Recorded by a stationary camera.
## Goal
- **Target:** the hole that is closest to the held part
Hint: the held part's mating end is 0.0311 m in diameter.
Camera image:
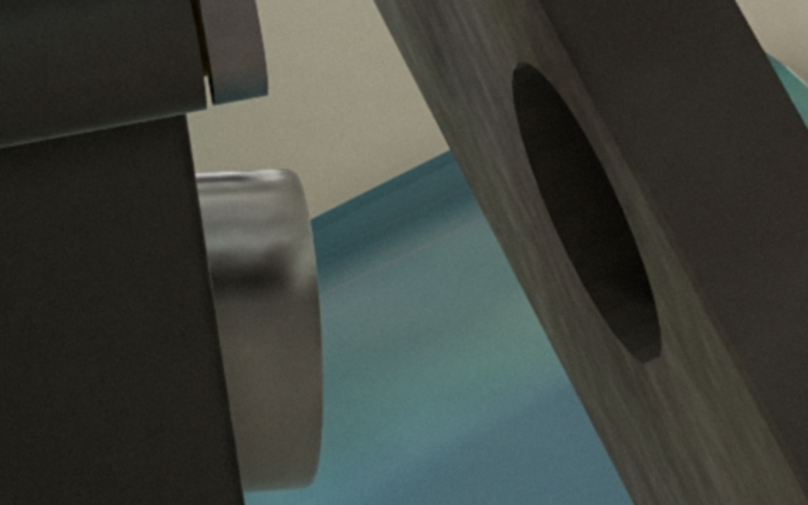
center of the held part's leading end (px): (304, 327)
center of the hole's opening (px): (584, 214)
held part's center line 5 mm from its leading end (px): (253, 331)
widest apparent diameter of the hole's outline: 330 px
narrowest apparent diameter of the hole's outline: 69 px
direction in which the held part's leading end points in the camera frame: [0.97, -0.05, 0.22]

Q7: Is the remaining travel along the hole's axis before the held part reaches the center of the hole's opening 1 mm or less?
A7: no
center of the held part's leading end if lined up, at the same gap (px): (311, 336)
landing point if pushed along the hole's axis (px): (576, 206)

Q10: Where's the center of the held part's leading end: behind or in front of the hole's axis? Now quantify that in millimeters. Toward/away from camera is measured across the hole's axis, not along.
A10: 2.1 mm behind

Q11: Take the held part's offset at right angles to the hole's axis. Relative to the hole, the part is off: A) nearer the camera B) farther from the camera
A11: B

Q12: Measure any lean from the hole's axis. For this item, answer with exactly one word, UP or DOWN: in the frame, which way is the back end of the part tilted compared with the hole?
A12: UP

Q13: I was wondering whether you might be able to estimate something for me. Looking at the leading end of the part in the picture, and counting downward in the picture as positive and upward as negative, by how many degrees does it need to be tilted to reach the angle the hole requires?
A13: -20°
